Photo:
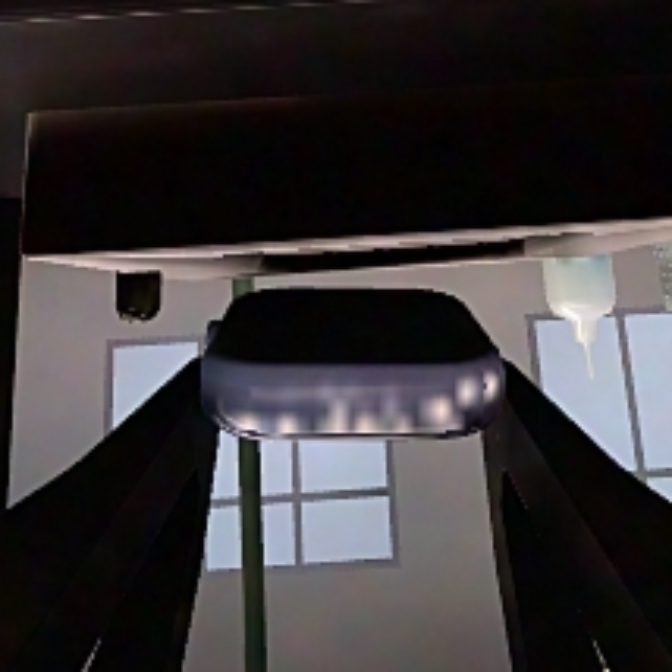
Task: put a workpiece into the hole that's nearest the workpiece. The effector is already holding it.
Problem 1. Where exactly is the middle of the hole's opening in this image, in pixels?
(398, 256)
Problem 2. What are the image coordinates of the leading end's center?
(350, 317)
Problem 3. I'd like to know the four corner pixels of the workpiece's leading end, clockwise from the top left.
(236, 284), (456, 286), (517, 365), (190, 365)
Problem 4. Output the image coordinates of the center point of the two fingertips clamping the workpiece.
(351, 392)
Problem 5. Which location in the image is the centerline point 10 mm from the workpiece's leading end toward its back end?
(349, 387)
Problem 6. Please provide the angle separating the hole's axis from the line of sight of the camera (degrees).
86.6°
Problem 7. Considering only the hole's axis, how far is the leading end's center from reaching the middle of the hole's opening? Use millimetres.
8.2 mm
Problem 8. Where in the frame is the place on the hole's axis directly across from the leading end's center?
(402, 314)
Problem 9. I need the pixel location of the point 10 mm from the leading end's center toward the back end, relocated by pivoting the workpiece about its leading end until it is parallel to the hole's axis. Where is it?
(354, 390)
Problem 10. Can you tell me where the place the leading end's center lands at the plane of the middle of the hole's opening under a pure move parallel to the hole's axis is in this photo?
(347, 260)
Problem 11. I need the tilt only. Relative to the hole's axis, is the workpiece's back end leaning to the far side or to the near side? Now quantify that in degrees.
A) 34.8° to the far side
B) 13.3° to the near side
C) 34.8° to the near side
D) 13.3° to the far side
D
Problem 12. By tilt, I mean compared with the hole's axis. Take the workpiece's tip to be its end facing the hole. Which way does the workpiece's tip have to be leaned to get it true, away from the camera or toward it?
Away
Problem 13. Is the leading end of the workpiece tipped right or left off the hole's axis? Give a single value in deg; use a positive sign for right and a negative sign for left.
4.4
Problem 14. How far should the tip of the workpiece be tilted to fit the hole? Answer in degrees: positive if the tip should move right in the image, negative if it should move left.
-4.4°
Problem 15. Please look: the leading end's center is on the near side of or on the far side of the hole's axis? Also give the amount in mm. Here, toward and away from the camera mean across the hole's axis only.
Unclear from this view: somewhere between 5.0 mm to the near side and 24.0 mm to the far side. I'd look again from closer, or from another side.
